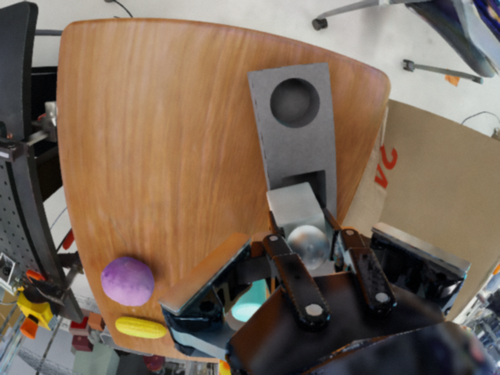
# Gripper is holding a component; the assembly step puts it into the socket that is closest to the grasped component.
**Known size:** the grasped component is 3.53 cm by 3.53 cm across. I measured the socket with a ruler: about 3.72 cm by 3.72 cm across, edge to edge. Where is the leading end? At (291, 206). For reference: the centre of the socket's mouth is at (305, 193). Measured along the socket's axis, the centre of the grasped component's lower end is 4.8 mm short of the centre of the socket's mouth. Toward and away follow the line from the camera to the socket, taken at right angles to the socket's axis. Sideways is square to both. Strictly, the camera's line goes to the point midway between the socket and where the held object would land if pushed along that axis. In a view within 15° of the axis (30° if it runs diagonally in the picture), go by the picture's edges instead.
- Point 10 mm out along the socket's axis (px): (308, 199)
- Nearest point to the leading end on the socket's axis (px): (306, 196)
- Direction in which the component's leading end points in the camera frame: [0.01, -0.29, 0.96]
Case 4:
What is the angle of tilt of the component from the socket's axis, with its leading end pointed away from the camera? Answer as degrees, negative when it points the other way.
10
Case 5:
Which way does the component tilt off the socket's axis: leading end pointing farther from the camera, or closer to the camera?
Farther
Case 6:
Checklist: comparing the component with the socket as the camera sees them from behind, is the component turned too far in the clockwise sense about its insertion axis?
No
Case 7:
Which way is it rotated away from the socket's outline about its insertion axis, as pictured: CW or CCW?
CCW
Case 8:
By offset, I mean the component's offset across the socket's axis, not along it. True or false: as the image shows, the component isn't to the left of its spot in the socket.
False
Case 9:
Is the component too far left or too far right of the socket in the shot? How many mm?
Left, 14.9 mm
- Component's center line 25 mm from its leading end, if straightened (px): (297, 223)
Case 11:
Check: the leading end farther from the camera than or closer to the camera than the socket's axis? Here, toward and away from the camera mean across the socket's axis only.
Farther
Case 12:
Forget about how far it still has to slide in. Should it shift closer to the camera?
Yes
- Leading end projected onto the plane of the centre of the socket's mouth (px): (290, 203)
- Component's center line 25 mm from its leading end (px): (296, 218)
